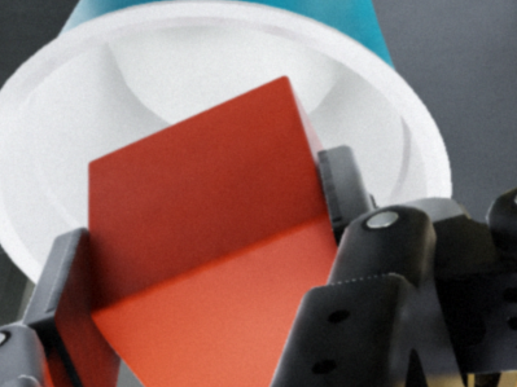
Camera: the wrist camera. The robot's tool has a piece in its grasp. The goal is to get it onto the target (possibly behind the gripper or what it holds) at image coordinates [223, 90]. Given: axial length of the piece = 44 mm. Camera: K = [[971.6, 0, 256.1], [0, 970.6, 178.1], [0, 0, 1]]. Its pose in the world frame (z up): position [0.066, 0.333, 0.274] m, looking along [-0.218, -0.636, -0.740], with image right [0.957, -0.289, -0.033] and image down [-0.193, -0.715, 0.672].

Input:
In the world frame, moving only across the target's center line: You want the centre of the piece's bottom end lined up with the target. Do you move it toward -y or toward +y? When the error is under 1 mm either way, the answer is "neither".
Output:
-y
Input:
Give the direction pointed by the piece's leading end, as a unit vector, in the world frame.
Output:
[-0.18, -0.04, -0.98]
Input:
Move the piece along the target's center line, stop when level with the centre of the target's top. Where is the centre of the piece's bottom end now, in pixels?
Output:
[239, 73]
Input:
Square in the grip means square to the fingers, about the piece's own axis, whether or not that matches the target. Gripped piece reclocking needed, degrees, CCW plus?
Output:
-7°
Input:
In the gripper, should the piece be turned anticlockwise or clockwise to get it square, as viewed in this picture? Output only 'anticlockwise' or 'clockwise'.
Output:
clockwise
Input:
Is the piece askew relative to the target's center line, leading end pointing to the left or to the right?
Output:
Left
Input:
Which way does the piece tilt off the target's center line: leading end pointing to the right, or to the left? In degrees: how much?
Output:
Left, 9 degrees
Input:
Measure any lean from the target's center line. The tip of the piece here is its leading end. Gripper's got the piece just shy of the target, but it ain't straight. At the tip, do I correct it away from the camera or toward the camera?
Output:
Toward
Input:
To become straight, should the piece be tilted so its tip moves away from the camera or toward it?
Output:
It should be tilted so its tip moves toward the camera.
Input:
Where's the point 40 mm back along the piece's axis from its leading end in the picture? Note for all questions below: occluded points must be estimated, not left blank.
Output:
[255, 331]
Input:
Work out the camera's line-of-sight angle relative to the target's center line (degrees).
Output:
37 degrees
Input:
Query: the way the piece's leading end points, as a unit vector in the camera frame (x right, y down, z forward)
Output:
[-0.13, -0.60, 0.79]
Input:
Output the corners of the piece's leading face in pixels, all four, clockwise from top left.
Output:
[86, 161], [286, 71], [361, 223], [182, 298]
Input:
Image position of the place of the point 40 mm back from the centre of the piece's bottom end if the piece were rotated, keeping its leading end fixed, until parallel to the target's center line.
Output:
[218, 346]
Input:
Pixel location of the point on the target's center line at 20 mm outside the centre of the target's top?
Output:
[218, 142]
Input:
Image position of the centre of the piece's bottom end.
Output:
[230, 194]
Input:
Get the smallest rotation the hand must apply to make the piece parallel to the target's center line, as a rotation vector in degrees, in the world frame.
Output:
[2, -11, 0]
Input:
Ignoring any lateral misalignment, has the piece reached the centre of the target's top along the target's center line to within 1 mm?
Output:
No
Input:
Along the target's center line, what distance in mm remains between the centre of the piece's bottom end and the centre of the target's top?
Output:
42.9 mm
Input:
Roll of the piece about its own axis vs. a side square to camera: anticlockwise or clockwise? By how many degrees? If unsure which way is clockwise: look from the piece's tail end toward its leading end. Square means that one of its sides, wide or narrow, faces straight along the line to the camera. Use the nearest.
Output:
Anticlockwise, 16 degrees
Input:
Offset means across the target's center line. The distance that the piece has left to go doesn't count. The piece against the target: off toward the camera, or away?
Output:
toward the camera
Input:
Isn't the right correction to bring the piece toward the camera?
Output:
No
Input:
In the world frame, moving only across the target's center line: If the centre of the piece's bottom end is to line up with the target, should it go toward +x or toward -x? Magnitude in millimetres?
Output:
-x, 5.3 mm
